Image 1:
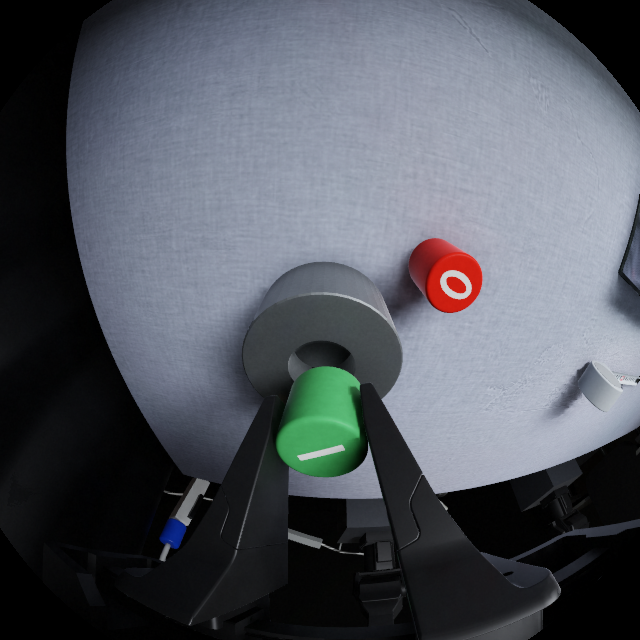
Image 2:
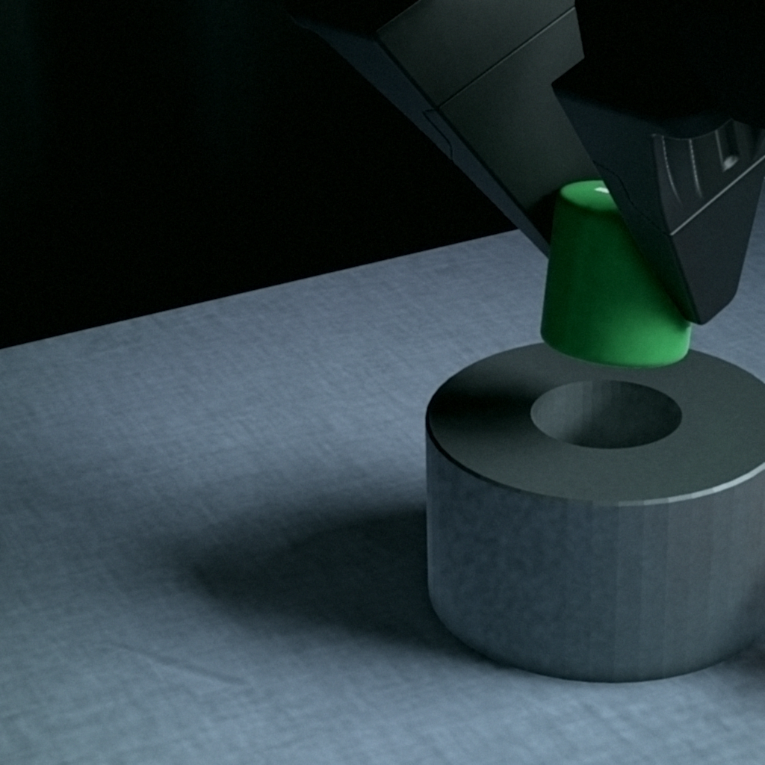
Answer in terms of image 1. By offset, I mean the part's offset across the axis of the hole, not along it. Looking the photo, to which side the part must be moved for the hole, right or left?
Left

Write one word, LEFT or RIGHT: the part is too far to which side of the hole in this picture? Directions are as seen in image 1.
RIGHT

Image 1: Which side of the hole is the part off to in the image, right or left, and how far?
Right, 2.6 mm

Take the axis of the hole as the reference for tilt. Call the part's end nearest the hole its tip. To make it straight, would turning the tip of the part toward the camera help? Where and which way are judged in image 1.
Yes

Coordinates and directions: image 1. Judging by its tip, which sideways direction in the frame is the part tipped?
Right
